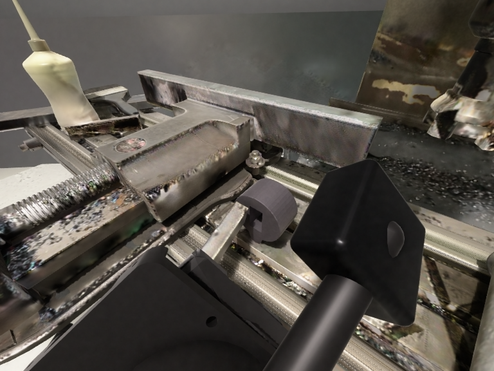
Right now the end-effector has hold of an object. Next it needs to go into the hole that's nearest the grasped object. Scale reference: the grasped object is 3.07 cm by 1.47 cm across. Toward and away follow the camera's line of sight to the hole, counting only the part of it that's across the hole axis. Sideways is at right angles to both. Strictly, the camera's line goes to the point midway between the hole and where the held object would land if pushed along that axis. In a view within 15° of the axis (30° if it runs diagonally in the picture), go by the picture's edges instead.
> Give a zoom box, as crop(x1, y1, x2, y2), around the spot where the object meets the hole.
crop(180, 160, 310, 290)
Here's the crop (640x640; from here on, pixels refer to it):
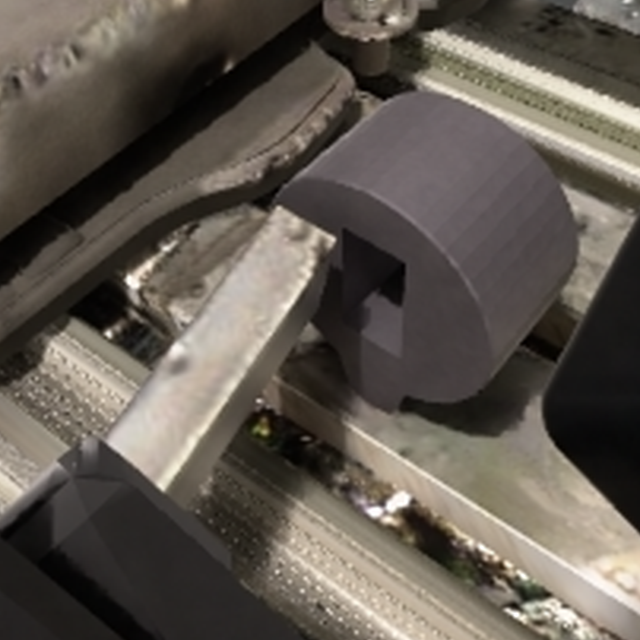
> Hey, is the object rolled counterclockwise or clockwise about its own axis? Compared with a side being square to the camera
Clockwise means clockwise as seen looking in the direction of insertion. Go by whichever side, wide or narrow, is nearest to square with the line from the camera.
counterclockwise
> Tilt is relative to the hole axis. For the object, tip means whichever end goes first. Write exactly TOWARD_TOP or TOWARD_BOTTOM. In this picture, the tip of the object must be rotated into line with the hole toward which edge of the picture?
TOWARD_BOTTOM
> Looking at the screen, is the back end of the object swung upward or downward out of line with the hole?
downward
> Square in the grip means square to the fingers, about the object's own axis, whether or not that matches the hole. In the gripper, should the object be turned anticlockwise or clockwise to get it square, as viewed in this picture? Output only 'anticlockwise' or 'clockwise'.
clockwise
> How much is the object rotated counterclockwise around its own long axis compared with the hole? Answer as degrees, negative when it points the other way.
-14
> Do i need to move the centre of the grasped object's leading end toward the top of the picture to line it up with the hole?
no
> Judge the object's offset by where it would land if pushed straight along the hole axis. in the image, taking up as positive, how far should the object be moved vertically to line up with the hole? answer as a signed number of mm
-17 mm
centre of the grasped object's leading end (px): (299, 258)
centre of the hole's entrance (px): (372, 295)
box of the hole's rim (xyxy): [342, 226, 405, 359]
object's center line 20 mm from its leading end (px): (249, 328)
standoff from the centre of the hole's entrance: 7 mm
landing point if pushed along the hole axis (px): (318, 240)
